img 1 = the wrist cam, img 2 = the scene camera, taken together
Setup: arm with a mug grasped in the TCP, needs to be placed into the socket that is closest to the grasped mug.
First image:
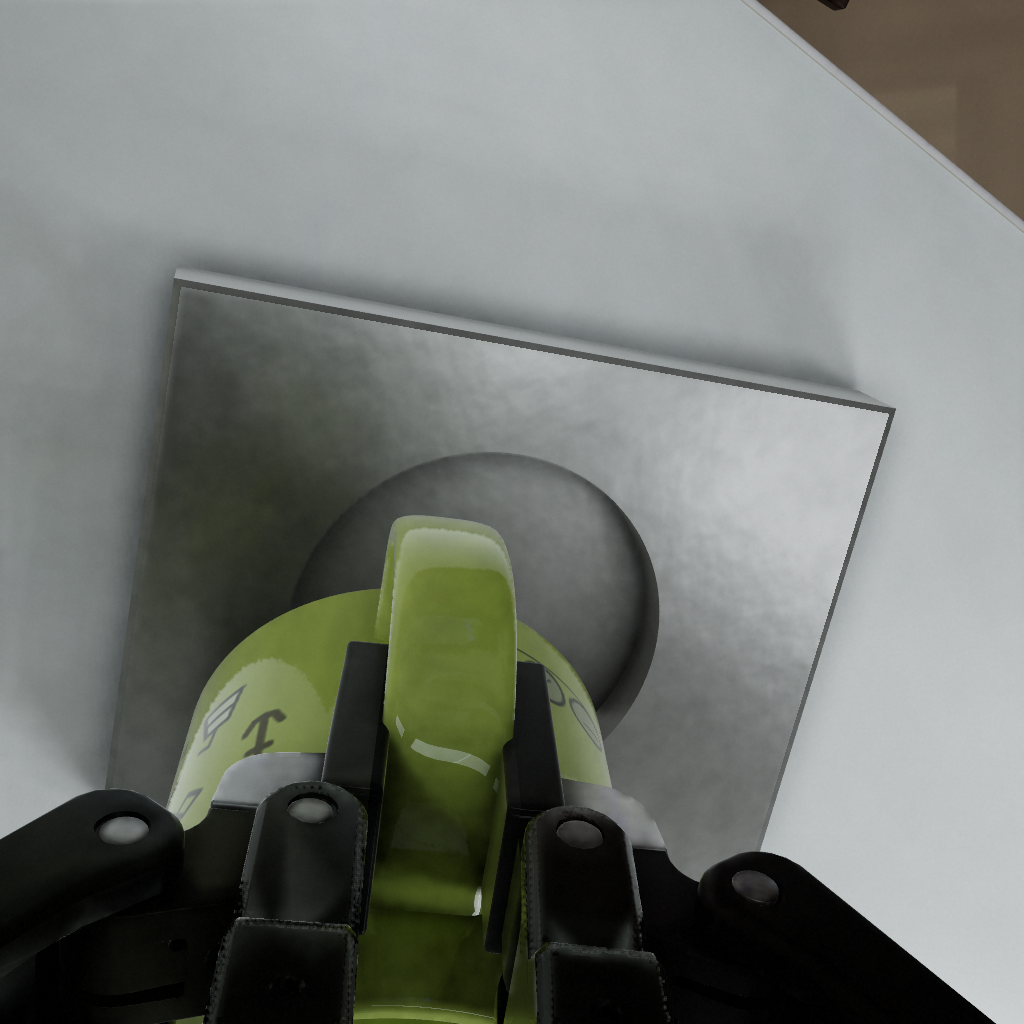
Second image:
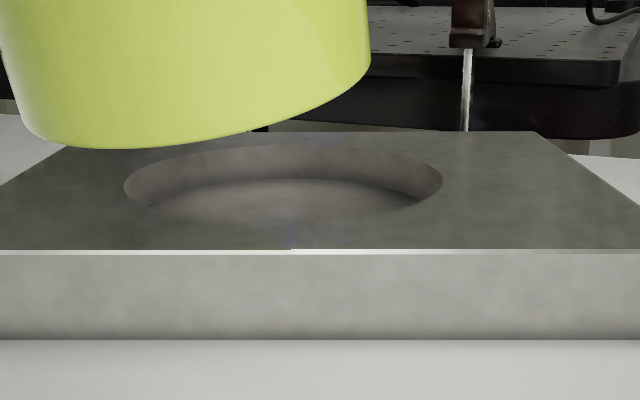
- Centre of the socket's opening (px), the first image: [478, 635]
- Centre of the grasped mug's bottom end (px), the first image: [397, 759]
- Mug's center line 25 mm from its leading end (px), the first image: [393, 848]
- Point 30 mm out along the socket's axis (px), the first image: [505, 696]
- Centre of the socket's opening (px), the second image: [284, 176]
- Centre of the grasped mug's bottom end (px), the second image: [200, 79]
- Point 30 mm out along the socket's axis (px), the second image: [282, 65]
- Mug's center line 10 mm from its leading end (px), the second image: [191, 39]
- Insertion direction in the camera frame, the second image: [0.01, 0.96, 0.27]
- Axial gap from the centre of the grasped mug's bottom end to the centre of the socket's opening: 28.4 mm
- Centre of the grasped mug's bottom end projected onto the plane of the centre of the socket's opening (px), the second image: [205, 192]
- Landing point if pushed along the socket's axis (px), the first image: [381, 696]
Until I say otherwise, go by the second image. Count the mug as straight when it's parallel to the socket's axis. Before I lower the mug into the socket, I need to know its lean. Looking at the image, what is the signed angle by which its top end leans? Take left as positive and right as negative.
8°
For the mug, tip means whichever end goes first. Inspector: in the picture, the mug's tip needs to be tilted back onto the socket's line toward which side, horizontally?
Left
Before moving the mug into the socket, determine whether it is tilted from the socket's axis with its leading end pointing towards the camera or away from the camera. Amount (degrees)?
11° away
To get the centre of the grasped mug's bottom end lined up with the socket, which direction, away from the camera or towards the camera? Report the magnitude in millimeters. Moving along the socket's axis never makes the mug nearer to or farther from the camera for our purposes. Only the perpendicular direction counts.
15.0 mm away
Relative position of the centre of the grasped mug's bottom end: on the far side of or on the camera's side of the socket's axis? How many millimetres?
15.0 mm to the camera's side
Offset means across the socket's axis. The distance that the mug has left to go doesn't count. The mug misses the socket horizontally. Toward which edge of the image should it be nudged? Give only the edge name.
right
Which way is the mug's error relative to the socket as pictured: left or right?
Left
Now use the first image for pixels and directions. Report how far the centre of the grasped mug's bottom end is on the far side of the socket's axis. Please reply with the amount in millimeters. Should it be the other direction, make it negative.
6.1
